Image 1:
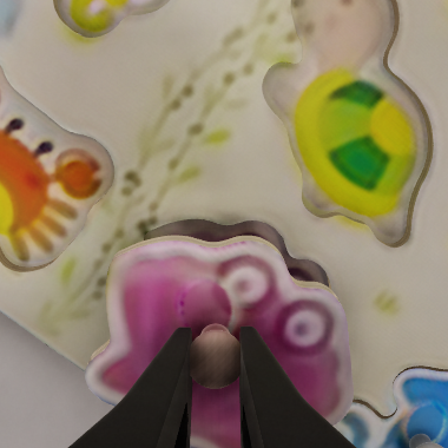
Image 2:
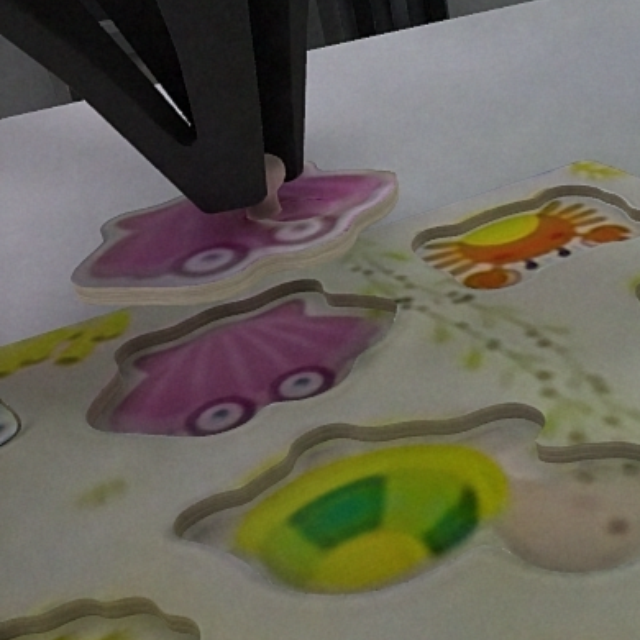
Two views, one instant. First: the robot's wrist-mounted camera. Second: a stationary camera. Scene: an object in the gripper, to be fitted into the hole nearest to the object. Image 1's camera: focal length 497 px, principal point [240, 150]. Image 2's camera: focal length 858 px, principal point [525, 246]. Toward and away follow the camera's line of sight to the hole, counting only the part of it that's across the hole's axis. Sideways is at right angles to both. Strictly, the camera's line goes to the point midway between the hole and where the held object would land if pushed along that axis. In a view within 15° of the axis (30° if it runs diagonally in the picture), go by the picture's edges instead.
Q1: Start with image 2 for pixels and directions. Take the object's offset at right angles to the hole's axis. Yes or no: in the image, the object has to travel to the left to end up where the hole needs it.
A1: Yes
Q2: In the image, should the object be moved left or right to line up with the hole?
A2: Left
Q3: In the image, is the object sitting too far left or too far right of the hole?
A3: Right
